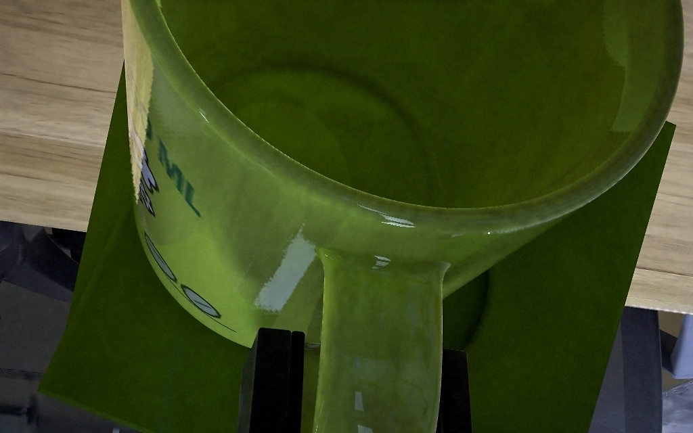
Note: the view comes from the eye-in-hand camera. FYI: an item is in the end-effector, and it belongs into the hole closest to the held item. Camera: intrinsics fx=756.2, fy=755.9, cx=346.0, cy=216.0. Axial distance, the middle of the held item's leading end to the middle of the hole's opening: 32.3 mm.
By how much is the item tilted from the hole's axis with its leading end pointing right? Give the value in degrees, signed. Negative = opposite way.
-6
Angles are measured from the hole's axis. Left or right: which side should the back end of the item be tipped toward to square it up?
Left
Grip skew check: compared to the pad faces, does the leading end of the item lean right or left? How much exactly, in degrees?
left, 1°
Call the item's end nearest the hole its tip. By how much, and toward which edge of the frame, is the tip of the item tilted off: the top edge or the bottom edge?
9° toward the bottom edge
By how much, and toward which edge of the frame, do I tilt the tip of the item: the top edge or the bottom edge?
9° toward the top edge
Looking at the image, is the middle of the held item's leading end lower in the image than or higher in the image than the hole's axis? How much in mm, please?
higher, 10.9 mm
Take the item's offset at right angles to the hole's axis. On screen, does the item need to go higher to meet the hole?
No
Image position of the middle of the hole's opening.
(363, 257)
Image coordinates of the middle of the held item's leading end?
(301, 195)
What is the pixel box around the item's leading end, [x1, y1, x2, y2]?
[133, 53, 453, 357]
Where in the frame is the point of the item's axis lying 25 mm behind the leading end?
(322, 154)
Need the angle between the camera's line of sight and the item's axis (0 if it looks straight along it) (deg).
25°
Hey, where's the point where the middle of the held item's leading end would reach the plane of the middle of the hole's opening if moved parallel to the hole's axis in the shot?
(292, 219)
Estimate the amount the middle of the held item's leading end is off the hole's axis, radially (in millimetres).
24.1 mm
